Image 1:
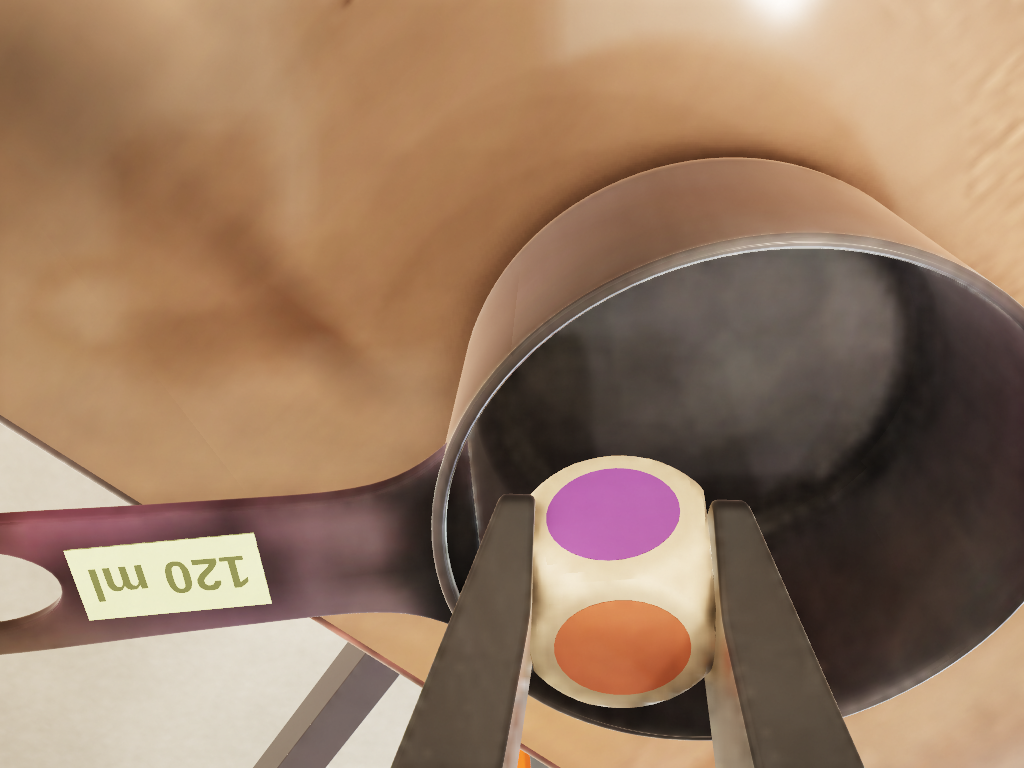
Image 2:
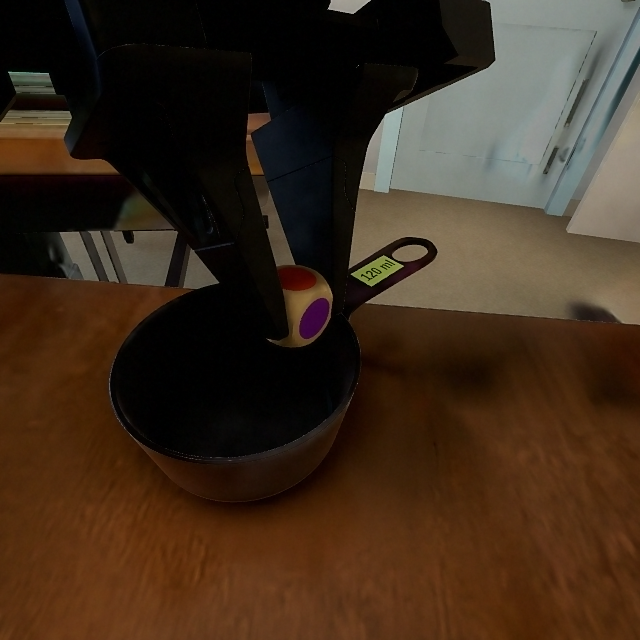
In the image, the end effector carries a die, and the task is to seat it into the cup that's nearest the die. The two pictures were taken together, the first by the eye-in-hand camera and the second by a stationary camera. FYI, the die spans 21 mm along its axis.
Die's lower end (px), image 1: (617, 518)
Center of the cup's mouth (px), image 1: (759, 526)
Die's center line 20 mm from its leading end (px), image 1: (622, 640)
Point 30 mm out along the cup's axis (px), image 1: (826, 707)
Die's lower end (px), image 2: (290, 329)
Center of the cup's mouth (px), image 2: (241, 350)
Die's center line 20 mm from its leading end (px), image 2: (293, 281)
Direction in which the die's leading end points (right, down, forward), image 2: [-0.09, 0.81, 0.58]
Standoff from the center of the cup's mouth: 1.7 mm
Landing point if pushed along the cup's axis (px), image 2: (290, 333)
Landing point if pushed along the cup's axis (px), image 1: (615, 509)

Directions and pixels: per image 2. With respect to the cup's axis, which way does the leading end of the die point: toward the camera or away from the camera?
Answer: Toward

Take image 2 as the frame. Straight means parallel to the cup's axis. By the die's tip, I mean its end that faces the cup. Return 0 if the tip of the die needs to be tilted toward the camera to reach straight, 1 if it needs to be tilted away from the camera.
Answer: 1

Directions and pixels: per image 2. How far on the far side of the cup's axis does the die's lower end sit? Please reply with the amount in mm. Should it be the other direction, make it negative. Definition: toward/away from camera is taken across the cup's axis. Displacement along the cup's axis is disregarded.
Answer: +7.1

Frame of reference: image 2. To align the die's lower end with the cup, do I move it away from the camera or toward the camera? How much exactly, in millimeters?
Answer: Toward, 7.1 mm

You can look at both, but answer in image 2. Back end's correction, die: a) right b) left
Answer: b

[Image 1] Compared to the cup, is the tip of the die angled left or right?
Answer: Right.

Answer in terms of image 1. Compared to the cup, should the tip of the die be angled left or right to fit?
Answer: Left.
